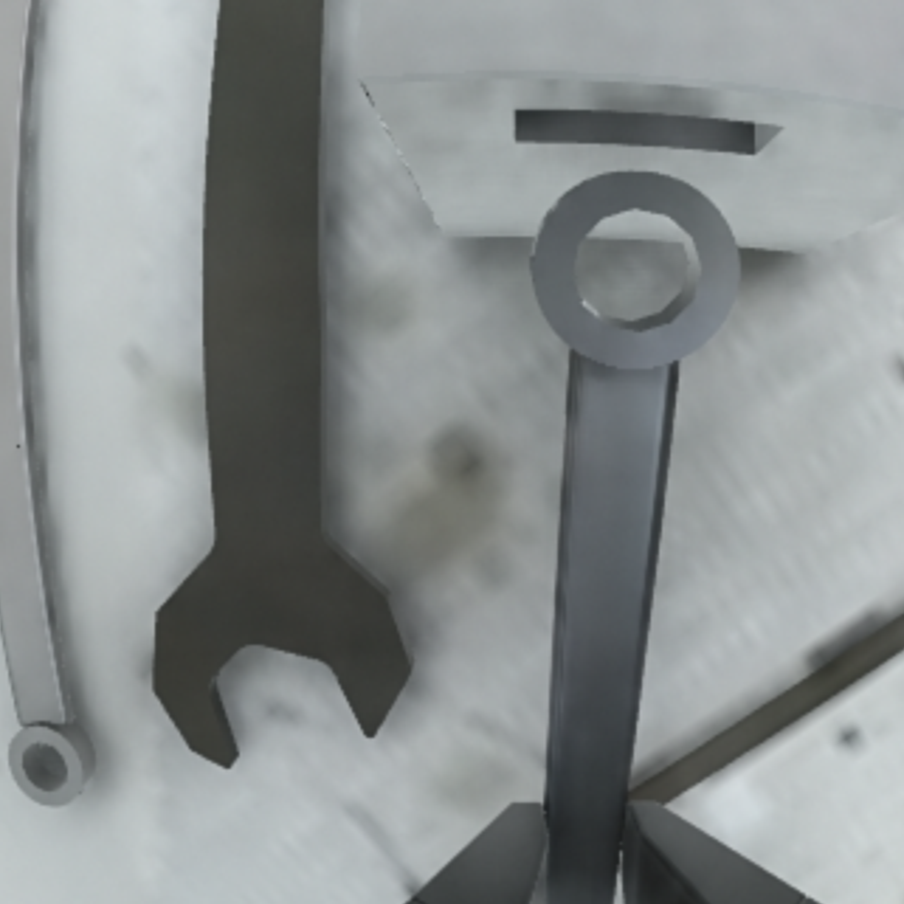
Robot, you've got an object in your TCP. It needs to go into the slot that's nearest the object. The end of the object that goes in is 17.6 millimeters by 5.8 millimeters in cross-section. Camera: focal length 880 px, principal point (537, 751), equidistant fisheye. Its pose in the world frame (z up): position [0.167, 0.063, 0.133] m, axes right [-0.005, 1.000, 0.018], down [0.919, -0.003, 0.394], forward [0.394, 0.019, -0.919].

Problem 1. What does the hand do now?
Swing the object's back end 3° right and 14° toward the camera, pivoting on its leading end. Then guide it straight in.

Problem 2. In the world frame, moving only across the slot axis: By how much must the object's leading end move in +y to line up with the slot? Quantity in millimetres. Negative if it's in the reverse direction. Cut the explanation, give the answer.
0.4

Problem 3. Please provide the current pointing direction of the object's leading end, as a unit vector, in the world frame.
[-0.97, 0.02, 0.25]

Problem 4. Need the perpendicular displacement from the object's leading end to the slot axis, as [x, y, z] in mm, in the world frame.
[0.0, 0.4, -0.1]

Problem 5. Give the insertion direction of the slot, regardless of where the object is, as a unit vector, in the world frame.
[-1.00, 0.00, 0.00]

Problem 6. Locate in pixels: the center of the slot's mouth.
(644, 130)

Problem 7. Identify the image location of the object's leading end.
(639, 171)

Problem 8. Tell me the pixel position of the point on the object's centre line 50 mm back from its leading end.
(605, 664)

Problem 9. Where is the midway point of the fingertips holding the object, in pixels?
(573, 841)

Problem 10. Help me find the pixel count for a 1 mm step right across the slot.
11.8

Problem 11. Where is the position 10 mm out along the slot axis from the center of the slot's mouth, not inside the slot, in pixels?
(643, 237)

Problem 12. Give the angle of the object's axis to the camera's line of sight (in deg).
90°

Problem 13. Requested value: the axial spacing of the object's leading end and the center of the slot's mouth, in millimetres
3.9 mm

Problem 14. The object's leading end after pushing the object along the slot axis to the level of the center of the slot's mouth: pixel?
(639, 129)
